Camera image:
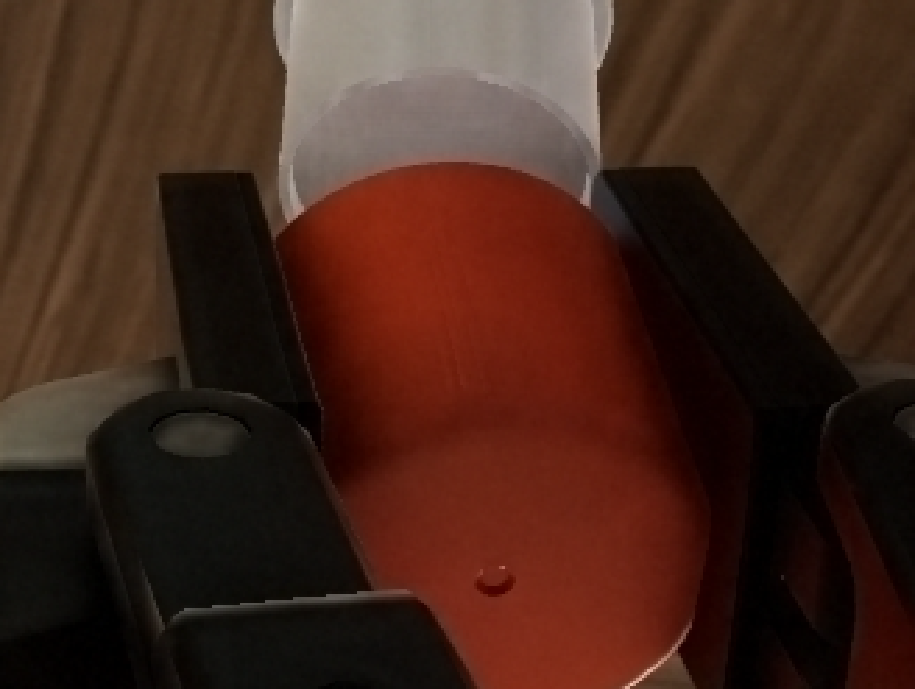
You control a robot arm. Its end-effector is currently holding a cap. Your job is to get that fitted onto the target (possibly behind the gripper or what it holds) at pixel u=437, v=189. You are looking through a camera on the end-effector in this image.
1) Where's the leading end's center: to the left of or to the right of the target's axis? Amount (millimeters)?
0.2 mm left
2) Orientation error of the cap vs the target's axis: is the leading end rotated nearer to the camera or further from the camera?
Further
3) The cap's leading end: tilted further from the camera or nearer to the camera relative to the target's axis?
Further
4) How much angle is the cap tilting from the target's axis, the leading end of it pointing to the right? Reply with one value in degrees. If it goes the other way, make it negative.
-9
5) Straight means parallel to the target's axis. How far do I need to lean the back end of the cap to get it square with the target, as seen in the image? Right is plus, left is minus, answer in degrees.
-9°
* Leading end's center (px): (432, 322)
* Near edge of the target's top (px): (439, 66)
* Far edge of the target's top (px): (435, 302)
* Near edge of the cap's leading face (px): (430, 160)
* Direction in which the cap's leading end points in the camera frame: [0.04, -0.56, 0.83]
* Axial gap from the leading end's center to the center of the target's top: 13.9 mm
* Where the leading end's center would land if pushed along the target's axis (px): (434, 186)
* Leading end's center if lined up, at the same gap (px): (435, 325)
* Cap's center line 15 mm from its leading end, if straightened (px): (430, 489)
